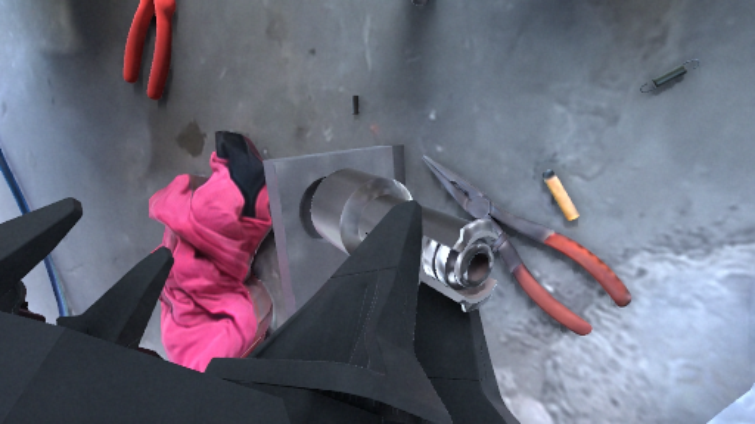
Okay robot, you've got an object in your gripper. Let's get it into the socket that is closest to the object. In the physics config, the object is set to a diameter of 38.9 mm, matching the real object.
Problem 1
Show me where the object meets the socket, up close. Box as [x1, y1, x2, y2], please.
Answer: [170, 0, 560, 390]
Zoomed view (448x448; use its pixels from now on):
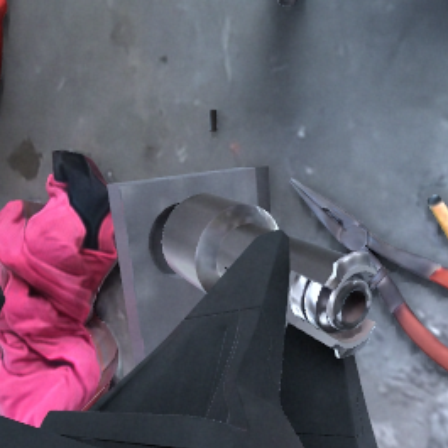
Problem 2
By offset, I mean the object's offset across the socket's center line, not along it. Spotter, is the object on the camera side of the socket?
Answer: Yes
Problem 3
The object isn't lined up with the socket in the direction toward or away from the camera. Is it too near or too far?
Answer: Too near
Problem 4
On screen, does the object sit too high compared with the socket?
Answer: Yes
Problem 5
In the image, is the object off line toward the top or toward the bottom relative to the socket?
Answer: Toward the top
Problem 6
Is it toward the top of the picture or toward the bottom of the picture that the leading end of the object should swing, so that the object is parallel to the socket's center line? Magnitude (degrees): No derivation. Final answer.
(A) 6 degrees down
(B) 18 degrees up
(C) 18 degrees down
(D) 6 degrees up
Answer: A
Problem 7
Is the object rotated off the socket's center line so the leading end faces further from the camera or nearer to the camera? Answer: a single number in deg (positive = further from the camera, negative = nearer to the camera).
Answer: 1
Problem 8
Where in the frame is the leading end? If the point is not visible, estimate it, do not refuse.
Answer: x=202, y=237
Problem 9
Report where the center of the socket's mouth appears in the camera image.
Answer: x=184, y=240
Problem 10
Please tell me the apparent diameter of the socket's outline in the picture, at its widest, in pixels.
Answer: 77
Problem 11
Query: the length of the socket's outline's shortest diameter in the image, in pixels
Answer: 67
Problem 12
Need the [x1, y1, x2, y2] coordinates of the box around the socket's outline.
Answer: [148, 202, 216, 278]
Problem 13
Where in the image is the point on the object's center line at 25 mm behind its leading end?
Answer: x=233, y=250
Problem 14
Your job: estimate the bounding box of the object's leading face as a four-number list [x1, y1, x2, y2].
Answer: [161, 192, 240, 279]
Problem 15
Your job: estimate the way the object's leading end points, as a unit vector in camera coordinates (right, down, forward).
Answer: [-0.54, -0.23, 0.81]
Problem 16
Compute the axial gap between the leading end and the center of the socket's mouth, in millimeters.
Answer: 37
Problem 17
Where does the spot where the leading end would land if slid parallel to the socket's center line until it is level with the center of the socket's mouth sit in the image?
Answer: x=165, y=228
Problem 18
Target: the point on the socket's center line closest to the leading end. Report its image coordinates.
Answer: x=223, y=251
